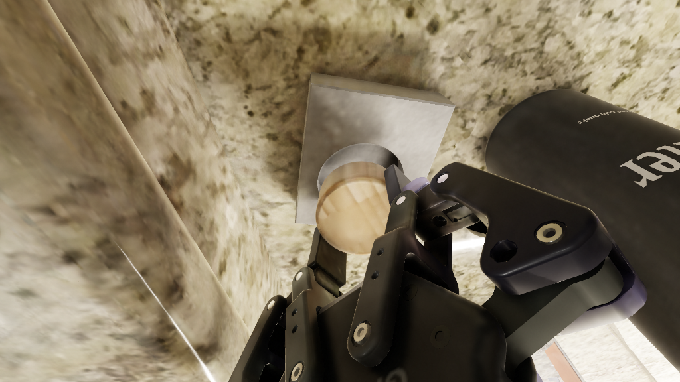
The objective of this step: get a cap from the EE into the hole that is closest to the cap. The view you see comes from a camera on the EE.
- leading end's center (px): (360, 199)
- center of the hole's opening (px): (361, 182)
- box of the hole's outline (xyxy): [317, 143, 403, 216]
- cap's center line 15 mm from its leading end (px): (361, 212)
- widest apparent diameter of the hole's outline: 87 px
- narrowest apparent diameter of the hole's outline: 72 px
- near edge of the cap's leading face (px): (351, 161)
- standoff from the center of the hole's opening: 9.9 mm
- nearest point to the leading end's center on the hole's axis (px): (363, 191)
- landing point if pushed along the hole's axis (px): (358, 189)
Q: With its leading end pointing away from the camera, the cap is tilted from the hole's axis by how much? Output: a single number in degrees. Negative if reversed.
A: 8
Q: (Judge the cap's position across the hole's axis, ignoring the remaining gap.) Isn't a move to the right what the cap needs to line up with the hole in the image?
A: Yes
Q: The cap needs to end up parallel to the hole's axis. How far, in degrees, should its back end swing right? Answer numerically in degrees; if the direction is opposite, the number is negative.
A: 5
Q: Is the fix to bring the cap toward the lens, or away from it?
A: Toward the lens, 4.6 mm.
